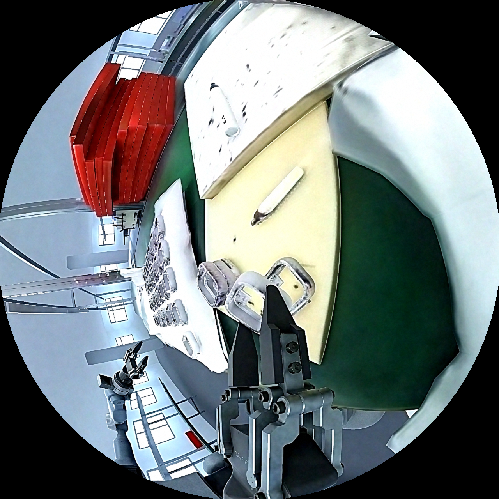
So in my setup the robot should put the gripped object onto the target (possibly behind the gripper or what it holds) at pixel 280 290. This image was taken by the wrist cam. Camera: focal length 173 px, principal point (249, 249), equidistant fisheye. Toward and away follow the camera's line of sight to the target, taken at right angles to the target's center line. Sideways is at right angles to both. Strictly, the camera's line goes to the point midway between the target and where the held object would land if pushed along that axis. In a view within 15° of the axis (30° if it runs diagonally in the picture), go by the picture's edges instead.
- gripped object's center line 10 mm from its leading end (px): (252, 309)
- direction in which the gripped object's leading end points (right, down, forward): [0.47, -0.46, 0.75]
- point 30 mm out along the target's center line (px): (255, 300)
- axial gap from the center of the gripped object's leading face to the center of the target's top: 0.0256 m
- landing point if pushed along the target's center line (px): (279, 291)
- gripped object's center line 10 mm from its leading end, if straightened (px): (249, 304)
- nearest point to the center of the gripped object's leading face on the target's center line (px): (260, 299)

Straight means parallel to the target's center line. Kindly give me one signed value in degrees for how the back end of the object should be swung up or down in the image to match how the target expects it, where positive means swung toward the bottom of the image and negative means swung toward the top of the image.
-26°
